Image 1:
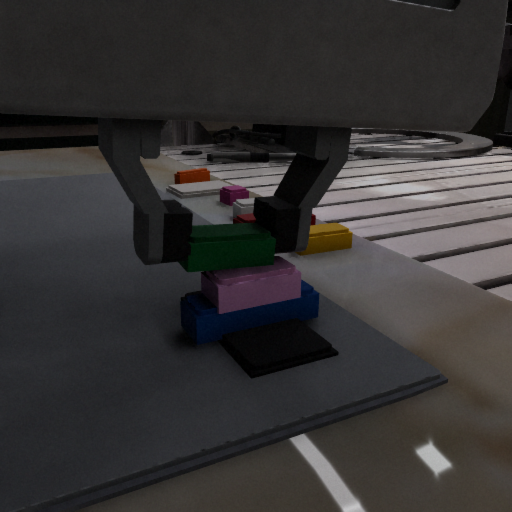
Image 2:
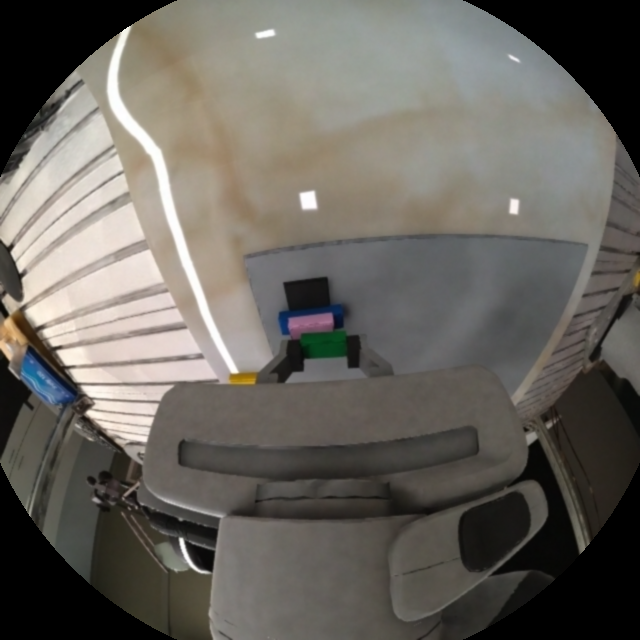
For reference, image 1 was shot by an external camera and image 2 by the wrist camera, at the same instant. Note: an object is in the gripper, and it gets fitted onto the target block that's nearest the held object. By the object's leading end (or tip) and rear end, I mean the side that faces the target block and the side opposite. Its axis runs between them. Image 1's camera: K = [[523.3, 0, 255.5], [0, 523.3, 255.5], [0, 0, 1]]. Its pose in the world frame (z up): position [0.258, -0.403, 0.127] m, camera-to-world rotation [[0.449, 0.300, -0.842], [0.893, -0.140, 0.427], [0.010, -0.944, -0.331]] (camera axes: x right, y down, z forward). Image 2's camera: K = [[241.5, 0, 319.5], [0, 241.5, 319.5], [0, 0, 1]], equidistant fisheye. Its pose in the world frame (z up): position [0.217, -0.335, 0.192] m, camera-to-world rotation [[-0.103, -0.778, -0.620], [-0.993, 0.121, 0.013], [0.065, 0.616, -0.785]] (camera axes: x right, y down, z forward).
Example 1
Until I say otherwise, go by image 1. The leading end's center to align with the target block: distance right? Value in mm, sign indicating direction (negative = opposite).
9.7
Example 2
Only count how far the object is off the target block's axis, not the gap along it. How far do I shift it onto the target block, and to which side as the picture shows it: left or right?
9.7 mm to the right
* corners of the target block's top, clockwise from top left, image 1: (204, 266), (278, 254), (298, 266), (220, 280)
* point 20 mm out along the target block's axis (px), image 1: (251, 211)
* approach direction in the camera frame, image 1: [-0.01, 0.94, 0.33]
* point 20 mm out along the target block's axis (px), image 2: (313, 354)
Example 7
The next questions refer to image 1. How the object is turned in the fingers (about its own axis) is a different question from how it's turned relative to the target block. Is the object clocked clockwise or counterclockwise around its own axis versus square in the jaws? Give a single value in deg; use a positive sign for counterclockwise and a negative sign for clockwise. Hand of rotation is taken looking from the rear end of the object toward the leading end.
-2
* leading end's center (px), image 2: (324, 340)
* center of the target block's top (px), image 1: (251, 266)
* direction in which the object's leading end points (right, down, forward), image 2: [0.00, -0.61, 0.80]
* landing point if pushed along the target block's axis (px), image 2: (324, 339)
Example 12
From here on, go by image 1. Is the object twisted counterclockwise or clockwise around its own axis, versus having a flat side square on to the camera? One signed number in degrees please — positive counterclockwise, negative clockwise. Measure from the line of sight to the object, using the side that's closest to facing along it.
23
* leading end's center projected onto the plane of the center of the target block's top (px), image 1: (223, 264)
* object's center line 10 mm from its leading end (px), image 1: (225, 233)
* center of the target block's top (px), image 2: (312, 333)
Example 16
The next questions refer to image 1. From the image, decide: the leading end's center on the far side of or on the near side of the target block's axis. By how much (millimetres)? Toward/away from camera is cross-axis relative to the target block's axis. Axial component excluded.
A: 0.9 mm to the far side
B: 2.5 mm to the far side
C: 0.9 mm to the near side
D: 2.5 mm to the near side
B
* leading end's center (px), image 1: (223, 260)
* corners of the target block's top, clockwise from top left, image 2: (289, 328), (332, 323), (333, 338), (293, 343)
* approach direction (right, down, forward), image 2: [-0.06, -0.62, 0.78]
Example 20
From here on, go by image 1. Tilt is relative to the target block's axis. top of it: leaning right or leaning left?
right
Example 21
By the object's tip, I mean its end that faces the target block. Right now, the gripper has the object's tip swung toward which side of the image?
Left
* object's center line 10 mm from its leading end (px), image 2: (324, 349)
